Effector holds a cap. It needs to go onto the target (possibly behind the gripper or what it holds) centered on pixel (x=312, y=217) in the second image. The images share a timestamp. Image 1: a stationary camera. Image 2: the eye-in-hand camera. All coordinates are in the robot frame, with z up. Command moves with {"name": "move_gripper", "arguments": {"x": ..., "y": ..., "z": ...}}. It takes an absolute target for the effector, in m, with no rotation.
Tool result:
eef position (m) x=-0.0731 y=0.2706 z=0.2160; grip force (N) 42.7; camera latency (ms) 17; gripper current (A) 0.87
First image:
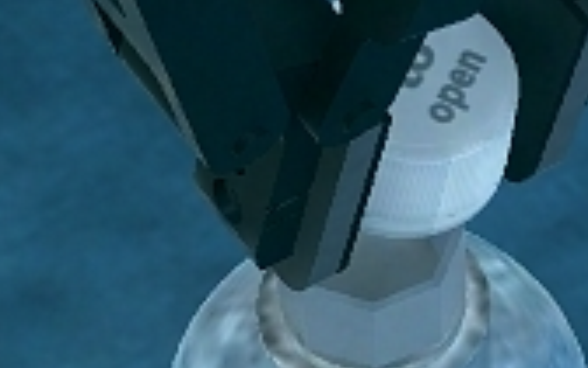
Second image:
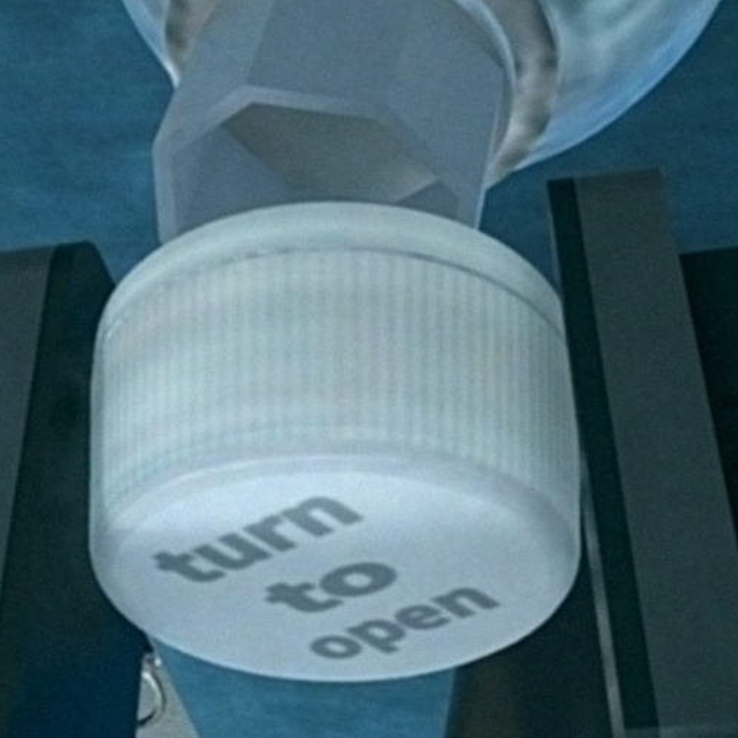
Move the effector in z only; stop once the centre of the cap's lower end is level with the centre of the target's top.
{"name": "move_gripper", "arguments": {"x": -0.0731, "y": 0.2706, "z": 0.2013}}

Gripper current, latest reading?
0.87 A
